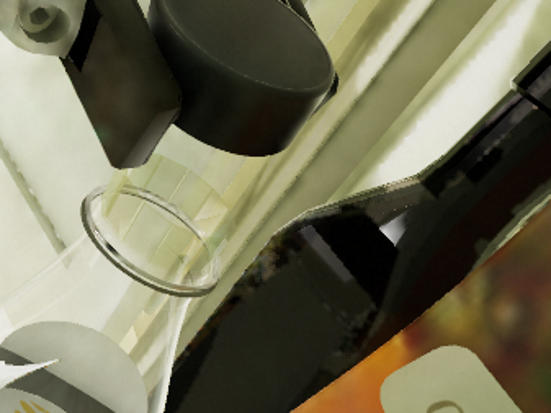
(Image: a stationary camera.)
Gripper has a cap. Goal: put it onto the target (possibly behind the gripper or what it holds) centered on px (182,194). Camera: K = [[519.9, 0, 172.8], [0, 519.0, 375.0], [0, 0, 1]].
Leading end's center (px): [218, 96]
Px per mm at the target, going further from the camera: 1.7
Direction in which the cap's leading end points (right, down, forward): [-0.36, 0.47, 0.81]
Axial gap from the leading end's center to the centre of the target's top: 22.3 mm
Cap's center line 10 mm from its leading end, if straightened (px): [244, 52]
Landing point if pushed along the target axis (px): [169, 180]
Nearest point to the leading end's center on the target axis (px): [233, 111]
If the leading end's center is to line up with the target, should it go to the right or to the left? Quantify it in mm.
4.5 mm right
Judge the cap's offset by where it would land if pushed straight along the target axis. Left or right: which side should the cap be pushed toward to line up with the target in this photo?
right
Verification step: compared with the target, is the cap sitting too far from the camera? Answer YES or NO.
YES
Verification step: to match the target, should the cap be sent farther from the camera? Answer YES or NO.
NO
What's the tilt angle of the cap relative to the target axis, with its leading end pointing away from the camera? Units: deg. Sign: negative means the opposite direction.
13
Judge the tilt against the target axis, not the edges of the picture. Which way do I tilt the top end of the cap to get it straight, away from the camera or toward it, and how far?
Away from the camera, 13 degrees
